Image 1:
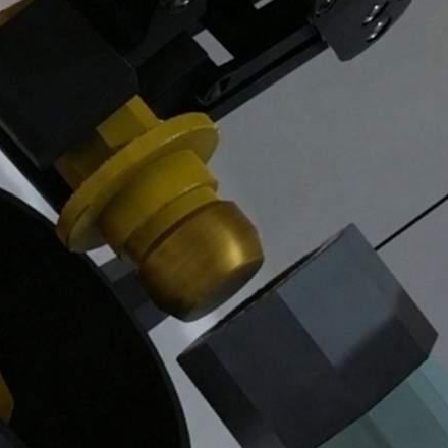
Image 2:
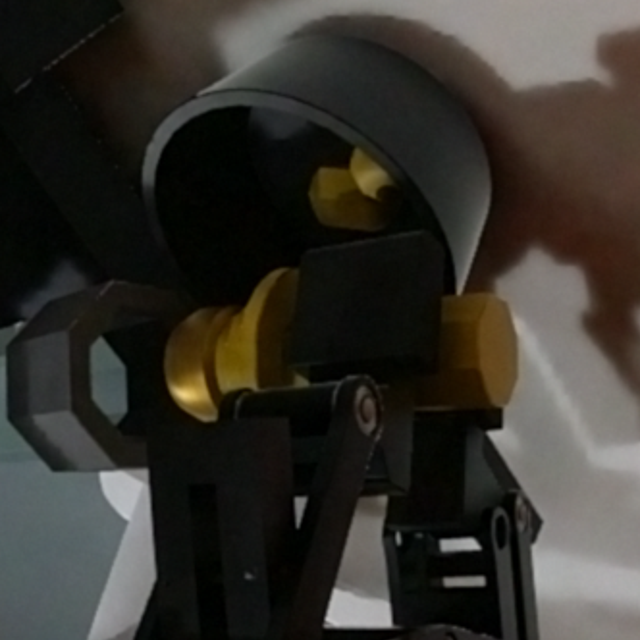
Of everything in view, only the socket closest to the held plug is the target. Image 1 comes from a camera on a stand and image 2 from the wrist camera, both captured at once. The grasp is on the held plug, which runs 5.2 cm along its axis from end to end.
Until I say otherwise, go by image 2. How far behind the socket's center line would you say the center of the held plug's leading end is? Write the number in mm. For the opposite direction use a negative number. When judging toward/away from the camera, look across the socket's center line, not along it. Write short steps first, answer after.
Image 2: leading end at [192, 366], socket at [145, 374]
Image 1: leading end at [225, 290], socket at [264, 289]
Let g be the gap along the axis, d the offset away from image 2's camera, and s the offset downward in image 2
s ≈ 0.0 mm
In image 2 it looks 7.7 mm out along the axis: 0.6 g + 0.8 d = 7.7
In image 1 it looks 3.3 mm out along the axis: 1.0 g + 0.03 d + 0.03 s = 3.3
Solving: g = 3.1 mm, d = 7.3 mm
Answer: 7.3

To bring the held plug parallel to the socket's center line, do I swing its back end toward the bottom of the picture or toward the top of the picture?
up

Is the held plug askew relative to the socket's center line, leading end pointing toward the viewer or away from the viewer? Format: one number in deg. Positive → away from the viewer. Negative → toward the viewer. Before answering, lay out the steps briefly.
If it were straight, the held plug would be seen about 40° from end-on
It's seen about 52° from end-on
Its back end leans 52 - 40 = 12° away from the viewer, so its leading end points toward the viewer
Answer: -12
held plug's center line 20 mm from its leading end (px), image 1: [140, 185]
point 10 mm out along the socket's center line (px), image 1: [221, 232]
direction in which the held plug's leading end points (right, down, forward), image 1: [0.62, 0.74, -0.26]
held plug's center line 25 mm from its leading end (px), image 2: [326, 360]
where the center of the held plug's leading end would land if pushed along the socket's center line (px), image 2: [180, 368]
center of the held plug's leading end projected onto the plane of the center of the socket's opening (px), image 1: [238, 307]

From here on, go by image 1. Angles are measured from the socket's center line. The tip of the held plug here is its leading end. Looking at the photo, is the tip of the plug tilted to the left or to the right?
To the right.

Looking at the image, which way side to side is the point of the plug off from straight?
Right
